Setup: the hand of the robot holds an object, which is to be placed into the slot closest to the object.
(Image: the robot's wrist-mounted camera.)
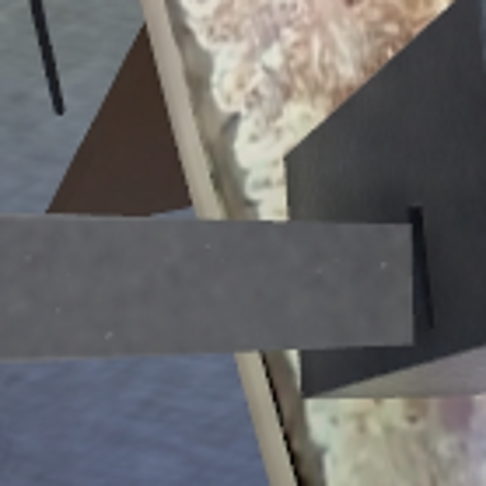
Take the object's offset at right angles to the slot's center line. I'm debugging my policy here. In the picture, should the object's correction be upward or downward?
Upward
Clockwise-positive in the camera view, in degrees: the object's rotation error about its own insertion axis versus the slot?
12°
